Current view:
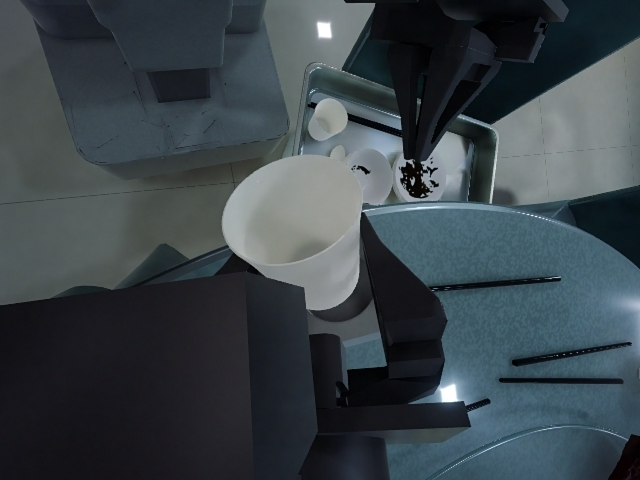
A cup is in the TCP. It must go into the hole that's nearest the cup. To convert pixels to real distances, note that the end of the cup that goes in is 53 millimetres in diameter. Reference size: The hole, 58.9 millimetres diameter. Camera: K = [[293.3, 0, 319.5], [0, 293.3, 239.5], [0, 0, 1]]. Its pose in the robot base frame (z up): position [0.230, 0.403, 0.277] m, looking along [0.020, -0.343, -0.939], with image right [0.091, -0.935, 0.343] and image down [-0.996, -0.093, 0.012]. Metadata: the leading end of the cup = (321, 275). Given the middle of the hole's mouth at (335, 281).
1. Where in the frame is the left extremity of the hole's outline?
(297, 284)

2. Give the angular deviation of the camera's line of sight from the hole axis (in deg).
19

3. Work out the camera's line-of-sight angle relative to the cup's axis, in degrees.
31

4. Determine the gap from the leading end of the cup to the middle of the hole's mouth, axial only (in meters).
0.0279

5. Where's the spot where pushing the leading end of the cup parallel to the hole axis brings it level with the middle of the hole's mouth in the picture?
(329, 286)

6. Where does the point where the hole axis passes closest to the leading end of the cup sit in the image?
(328, 269)

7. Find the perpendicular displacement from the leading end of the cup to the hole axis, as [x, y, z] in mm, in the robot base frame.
[4.1, -4.5, 1.2]

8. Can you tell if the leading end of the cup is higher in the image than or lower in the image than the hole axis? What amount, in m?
0.0036 m lower

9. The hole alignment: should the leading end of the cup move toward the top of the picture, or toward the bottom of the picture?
Up

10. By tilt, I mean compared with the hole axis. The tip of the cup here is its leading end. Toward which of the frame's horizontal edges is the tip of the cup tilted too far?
Toward the bottom edge

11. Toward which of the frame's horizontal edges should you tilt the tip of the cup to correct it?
Toward the top edge

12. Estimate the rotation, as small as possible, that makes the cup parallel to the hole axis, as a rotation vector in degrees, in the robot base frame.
[2, -9, 5]

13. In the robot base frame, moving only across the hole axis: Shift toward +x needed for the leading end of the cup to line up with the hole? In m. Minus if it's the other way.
0.0041

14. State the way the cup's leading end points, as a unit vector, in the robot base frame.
[-0.53, -0.52, -0.67]
